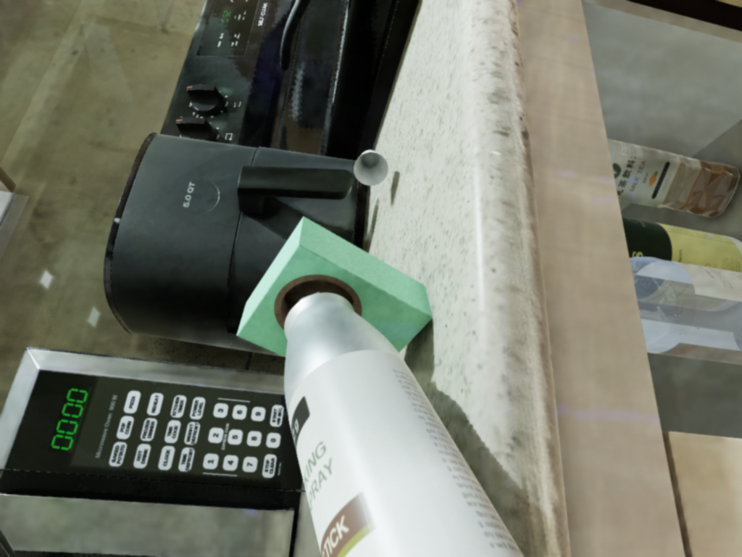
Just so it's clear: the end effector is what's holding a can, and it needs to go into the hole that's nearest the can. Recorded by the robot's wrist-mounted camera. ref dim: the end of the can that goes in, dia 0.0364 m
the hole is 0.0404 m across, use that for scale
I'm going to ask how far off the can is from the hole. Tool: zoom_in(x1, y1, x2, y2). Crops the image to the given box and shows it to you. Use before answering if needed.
zoom_in(90, 137, 510, 557)
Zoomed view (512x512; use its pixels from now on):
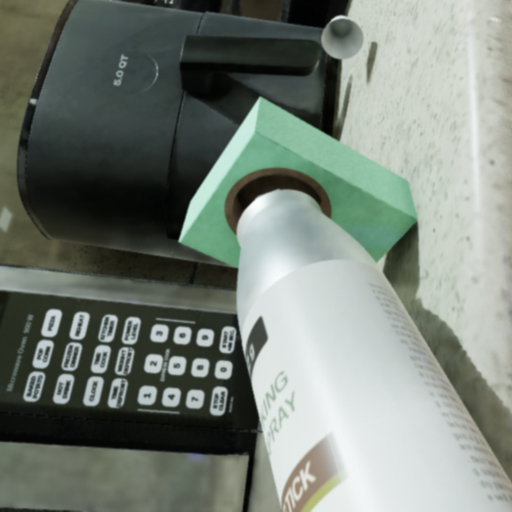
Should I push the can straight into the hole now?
No. Swing the can's back end 15.5° left and 5.4° away from the camera, pivoting on its leading end. Shift the can 1.5 mm right and 5.3 mm away from the camera. Then push it straight in.
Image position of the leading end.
(274, 214)
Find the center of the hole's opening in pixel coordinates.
(278, 212)
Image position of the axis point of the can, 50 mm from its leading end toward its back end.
(306, 291)
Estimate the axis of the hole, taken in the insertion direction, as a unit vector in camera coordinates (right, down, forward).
[-0.05, -0.56, 0.83]
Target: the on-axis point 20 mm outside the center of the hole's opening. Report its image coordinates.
(276, 241)
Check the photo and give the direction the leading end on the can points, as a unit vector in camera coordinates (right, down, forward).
[-0.32, -0.48, 0.82]
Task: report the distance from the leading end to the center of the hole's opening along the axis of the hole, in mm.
8.6 mm
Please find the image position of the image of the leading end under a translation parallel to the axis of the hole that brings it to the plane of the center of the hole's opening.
(275, 202)
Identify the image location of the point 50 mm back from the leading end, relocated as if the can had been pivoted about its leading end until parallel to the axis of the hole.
(267, 302)
